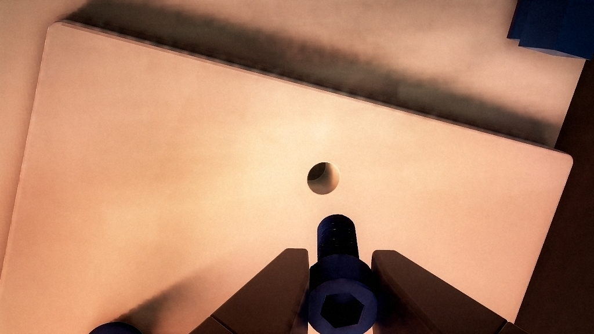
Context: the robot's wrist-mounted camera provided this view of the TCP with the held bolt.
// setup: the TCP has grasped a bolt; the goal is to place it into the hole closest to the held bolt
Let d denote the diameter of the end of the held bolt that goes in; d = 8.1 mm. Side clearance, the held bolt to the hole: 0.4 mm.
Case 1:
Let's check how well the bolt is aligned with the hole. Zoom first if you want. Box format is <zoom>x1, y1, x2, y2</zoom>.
<zoom>200, 60, 470, 330</zoom>
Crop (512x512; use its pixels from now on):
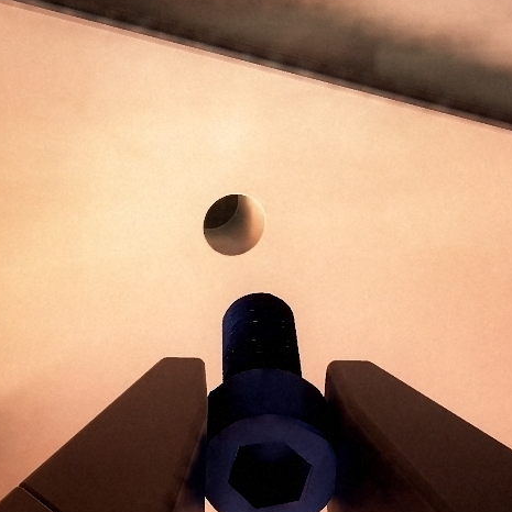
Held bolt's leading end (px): (258, 322)
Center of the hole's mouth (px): (234, 225)
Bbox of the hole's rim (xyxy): [204, 195, 264, 254]
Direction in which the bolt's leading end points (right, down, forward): [0.03, -0.38, 0.92]
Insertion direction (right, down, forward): [-0.23, -0.25, 0.94]
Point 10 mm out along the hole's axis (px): (254, 244)
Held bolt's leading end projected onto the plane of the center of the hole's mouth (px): (183, 232)
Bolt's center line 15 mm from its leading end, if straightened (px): (301, 375)
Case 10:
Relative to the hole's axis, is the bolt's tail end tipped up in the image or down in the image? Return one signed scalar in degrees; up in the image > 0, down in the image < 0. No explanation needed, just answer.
-7.5
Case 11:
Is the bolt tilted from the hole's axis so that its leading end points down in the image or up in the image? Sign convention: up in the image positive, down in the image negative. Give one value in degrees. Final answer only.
7.5
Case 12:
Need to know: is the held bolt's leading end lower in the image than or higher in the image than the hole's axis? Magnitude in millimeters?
0.6 mm lower
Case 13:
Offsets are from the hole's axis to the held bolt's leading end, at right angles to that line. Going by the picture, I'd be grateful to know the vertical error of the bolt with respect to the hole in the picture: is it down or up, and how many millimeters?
Down, 0.6 mm
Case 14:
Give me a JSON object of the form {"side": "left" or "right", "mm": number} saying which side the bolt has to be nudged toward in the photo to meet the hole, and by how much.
{"side": "right", "mm": 7.5}
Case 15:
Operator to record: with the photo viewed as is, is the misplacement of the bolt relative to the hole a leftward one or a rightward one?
Leftward
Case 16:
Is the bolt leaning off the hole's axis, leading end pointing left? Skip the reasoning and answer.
No
